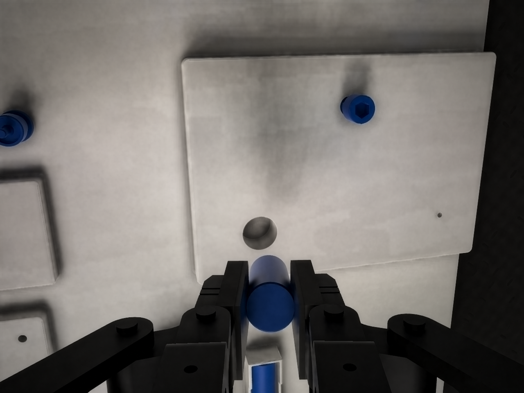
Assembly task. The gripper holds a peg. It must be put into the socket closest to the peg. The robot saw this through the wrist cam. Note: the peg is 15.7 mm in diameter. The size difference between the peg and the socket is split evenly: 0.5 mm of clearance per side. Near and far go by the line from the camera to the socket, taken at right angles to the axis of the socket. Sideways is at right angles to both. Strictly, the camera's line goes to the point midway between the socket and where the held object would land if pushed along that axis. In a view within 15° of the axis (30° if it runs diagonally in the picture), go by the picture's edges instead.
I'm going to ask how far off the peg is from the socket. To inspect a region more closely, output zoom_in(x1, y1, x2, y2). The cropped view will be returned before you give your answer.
zoom_in(140, 173, 360, 393)
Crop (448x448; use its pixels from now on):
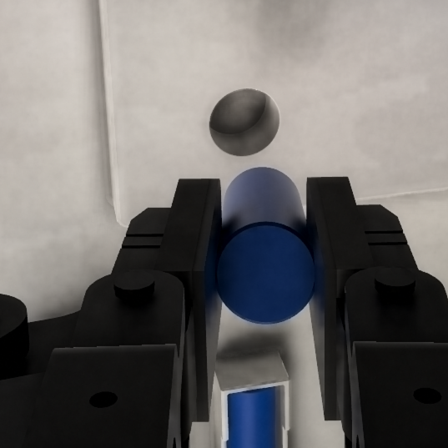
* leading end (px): [262, 205]
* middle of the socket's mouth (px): [244, 122]
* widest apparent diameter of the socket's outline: 71 px
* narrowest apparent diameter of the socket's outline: 65 px
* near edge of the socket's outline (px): [228, 93]
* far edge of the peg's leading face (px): [280, 239]
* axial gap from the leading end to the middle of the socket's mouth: 34 mm
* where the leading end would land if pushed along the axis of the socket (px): [228, 141]
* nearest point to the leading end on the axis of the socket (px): [281, 183]
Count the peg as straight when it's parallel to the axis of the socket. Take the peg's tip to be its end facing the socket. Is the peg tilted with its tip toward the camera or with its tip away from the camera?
It's tilted 18.9° with its tip away from the camera.
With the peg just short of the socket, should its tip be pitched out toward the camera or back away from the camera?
Out toward the camera
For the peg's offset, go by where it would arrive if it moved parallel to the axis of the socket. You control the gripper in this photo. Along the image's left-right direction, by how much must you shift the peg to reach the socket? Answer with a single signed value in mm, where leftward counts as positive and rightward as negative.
-5 mm
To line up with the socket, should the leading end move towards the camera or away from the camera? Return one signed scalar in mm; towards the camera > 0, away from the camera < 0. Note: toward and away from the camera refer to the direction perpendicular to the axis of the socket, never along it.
+2
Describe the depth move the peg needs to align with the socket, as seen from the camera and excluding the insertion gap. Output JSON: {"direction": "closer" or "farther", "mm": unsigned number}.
{"direction": "closer", "mm": 2}
